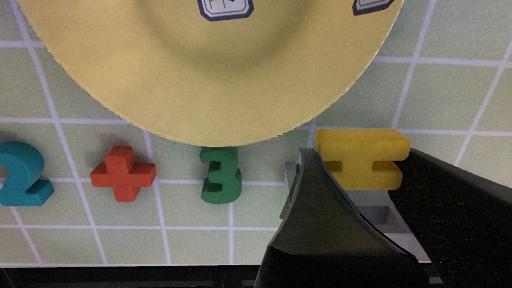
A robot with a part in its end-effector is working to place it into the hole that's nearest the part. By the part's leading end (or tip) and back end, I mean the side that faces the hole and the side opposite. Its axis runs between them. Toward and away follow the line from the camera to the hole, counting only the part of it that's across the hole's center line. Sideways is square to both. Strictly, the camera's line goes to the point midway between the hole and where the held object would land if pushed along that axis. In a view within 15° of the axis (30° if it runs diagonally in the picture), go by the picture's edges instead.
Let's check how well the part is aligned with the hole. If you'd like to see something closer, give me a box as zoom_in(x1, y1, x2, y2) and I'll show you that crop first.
zoom_in(230, 90, 400, 260)
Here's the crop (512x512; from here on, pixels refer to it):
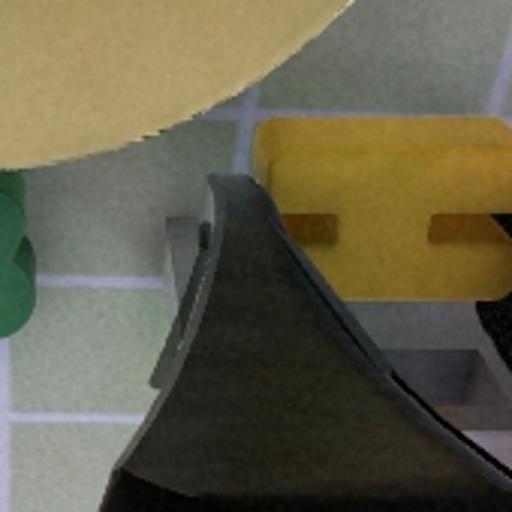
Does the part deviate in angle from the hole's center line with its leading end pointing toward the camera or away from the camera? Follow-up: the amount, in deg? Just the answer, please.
toward, 3°
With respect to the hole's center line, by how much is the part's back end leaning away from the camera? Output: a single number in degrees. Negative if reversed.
3
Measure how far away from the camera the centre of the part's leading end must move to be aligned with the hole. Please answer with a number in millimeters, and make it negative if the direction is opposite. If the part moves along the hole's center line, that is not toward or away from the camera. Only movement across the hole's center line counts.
2.6
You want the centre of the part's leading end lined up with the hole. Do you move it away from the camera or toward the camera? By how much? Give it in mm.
away, 2.6 mm
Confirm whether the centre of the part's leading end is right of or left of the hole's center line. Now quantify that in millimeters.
left, 3.5 mm
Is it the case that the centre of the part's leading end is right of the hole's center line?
no
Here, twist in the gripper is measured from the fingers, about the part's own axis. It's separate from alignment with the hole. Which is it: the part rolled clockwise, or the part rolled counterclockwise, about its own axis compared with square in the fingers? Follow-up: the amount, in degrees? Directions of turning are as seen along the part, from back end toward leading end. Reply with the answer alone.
clockwise, 3°
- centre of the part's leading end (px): [369, 280]
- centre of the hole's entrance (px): [376, 376]
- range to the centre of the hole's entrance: 13.3 cm
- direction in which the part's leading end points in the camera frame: [0.01, 0.90, 0.43]
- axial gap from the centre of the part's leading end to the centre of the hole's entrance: 18.6 mm
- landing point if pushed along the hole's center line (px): [350, 380]
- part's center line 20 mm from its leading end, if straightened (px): [393, 152]
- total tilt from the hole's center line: 3°
